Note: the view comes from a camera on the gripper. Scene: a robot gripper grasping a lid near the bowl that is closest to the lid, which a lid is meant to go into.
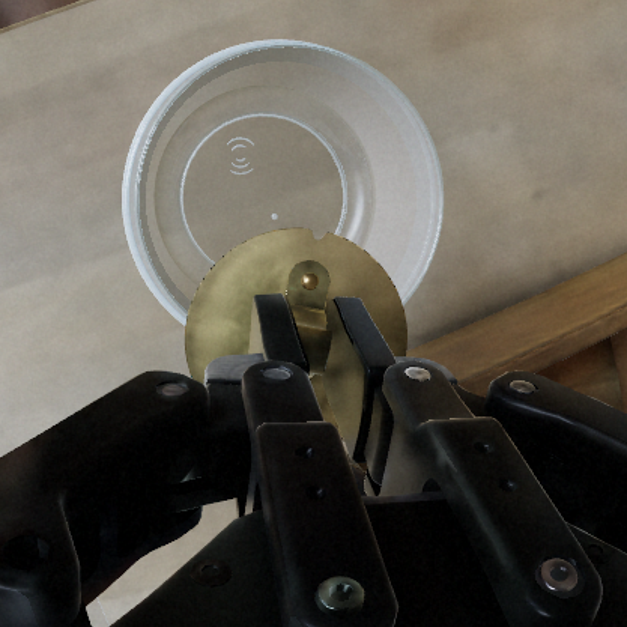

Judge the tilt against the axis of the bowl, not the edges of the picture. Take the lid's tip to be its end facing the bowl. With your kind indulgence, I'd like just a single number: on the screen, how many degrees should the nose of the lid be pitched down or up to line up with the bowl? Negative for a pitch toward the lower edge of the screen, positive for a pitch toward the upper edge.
+6°
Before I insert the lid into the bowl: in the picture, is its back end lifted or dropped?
Lifted
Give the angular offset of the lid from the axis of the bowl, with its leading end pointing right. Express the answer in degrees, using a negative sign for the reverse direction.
6
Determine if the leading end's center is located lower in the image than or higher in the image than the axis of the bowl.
lower
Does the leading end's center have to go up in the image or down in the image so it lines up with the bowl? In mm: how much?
up, 36.9 mm
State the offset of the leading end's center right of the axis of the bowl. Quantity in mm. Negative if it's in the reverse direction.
0.3
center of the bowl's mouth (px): [294, 200]
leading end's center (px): [296, 339]
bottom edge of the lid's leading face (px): [293, 448]
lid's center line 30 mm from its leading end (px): [305, 352]
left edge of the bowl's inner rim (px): [138, 199]
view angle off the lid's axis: 7°
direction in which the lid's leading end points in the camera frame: [0.11, 0.06, 0.99]
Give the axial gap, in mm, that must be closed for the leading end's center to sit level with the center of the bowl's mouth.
Can't tell exactly from nearly end-on: roughly 0 to 18 mm. A look from the side would help.
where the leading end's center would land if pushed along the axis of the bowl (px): [293, 335]
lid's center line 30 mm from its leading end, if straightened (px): [318, 365]
